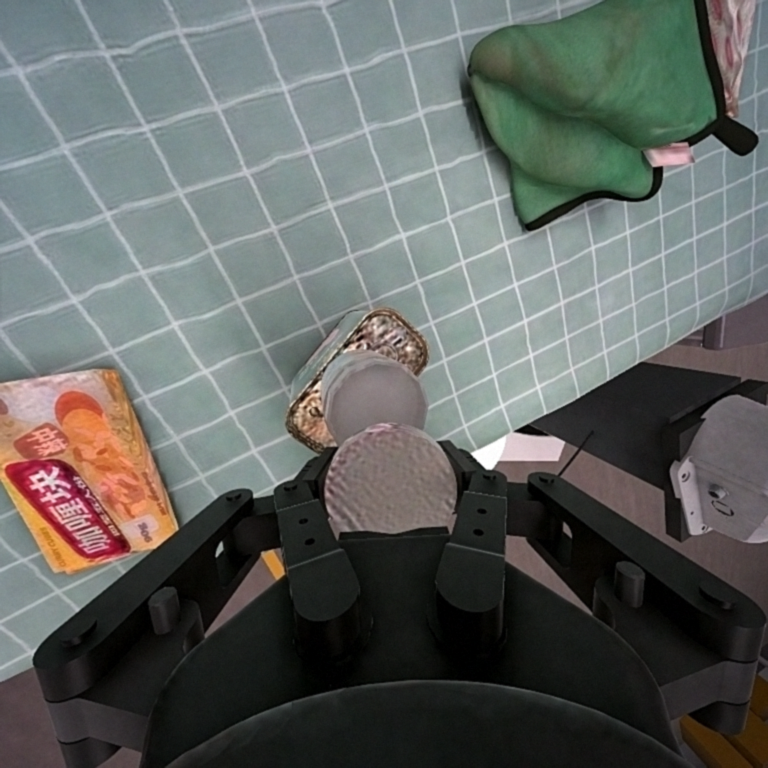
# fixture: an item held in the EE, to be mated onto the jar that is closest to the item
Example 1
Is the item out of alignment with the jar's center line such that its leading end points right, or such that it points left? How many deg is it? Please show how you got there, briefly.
Leading end at (390, 481)
10 mm back along its center line: (390, 493)
If it were straight, that would be at (397, 494)
The difference has a component of 6.2 px left
At about 2.35 px/mm, that's 6.2 / 2.35 = 2.6 mm
Its tail end leans asin(2.6 / 10) = 15° that way, so its leading end points right
Final answer: 15 deg right

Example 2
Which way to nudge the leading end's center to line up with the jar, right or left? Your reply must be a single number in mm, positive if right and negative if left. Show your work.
Leading end at (390, 481), jar at (379, 412)
Gap along the axis ≈ 13.1 mm
Pushed straight on, it lands at (382, 466)
Its miss has a component of 2.0 px right
Scale that way ≈ 2.06 px/mm
Offset = 2.0 / 2.06 = 1.0 mm
Final answer: -1.0

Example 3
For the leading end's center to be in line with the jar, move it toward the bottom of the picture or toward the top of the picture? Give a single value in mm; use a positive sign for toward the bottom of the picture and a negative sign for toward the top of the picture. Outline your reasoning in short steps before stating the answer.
Leading end at (390, 481), jar at (379, 412)
Gap along the axis ≈ 13.1 mm
Pushed straight on, it lands at (382, 466)
Its miss has a component of 54.0 px toward the bottom of the picture
Scale that way ≈ 1.95 px/mm
Offset = 54.0 / 1.95 = 27.7 mm
Final answer: -27.7

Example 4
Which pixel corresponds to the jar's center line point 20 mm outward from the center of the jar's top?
(393, 429)

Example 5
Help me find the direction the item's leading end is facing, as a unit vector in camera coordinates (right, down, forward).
[-0.01, -0.18, 0.98]

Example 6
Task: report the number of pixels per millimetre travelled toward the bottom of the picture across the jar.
2.1

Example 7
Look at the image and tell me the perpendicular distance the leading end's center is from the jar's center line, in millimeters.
27.7
